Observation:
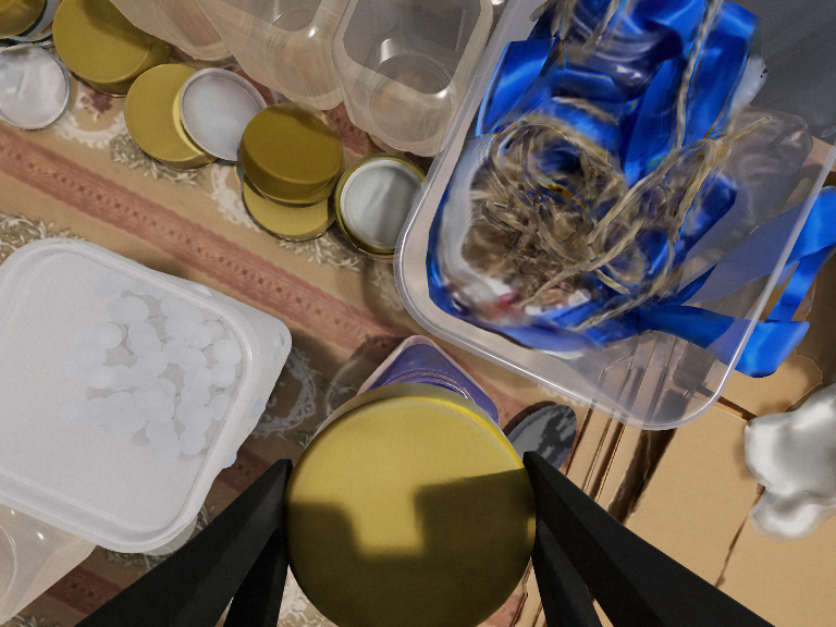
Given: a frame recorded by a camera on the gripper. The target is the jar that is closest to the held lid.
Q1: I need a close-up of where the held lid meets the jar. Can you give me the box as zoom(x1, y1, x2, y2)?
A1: zoom(140, 187, 580, 627)
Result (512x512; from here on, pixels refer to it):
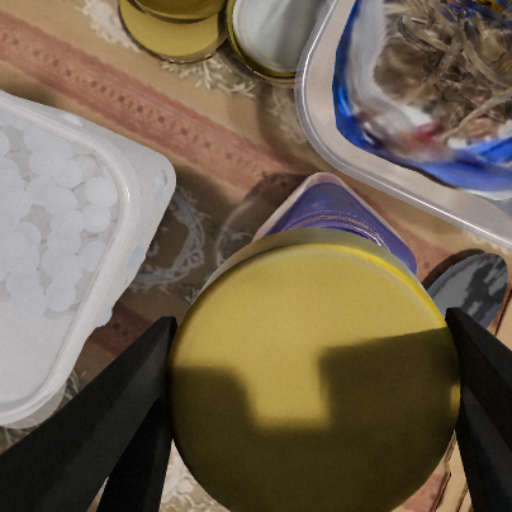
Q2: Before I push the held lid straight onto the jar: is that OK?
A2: Not yet. Move the held lid 6.5 mm right and 10.8 mm farther from the camera. Then guide it straight on.
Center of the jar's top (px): (331, 289)
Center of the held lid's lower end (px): (313, 355)
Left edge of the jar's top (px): (262, 295)
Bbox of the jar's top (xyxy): [263, 221, 398, 356]
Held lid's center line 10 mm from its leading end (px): (313, 378)
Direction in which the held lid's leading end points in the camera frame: [-0.02, -0.04, 1.00]
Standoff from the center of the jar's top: 78.3 mm
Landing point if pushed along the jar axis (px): (311, 262)
